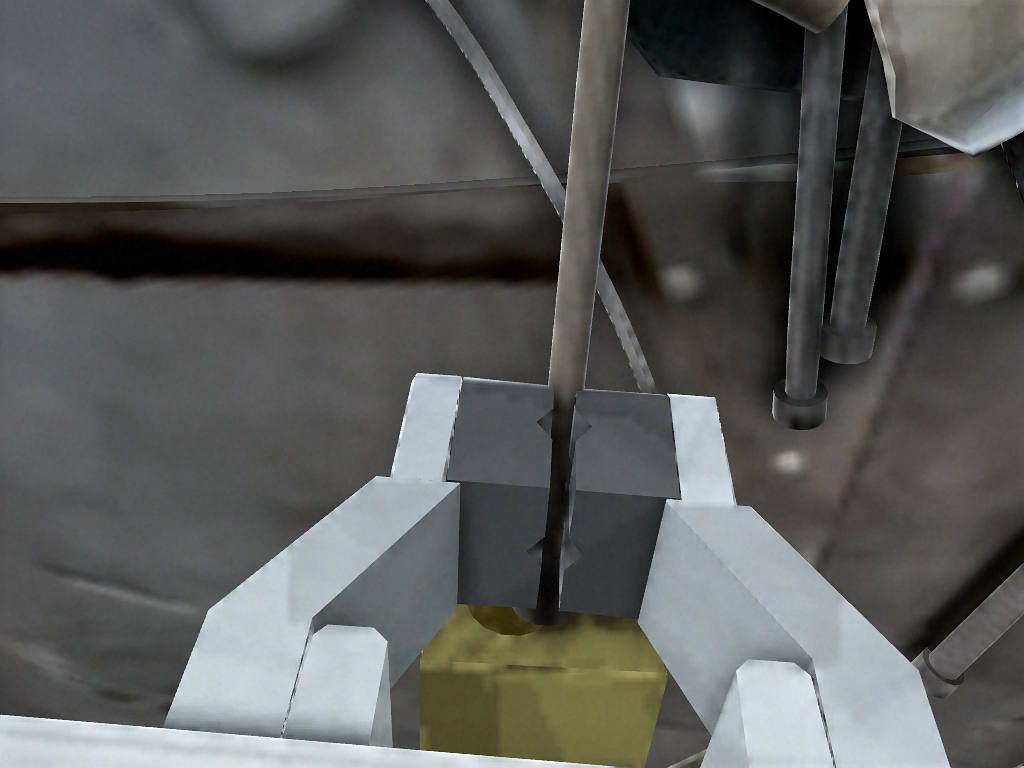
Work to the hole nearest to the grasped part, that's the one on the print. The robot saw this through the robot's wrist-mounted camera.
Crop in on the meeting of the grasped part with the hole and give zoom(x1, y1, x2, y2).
zoom(420, 398, 790, 768)
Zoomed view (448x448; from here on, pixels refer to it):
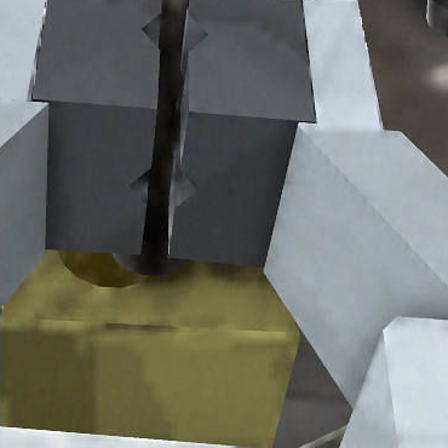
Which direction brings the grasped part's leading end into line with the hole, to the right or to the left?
left
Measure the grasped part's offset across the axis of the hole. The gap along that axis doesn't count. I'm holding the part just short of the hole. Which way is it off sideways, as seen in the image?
Right.
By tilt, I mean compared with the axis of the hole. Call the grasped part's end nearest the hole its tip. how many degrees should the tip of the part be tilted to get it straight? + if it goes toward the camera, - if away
-8.5°
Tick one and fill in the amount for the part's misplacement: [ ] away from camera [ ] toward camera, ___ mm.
Toward camera, 3.3 mm
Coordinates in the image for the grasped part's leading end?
(149,248)
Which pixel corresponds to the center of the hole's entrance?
(111,242)
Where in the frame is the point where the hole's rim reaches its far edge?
(116,201)
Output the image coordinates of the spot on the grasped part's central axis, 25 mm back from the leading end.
(173,27)
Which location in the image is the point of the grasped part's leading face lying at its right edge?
(188,252)
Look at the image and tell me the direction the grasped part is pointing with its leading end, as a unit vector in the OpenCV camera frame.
[-0.07, 0.88, 0.47]
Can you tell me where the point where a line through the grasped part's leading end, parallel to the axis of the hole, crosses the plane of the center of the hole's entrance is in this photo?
(146,272)
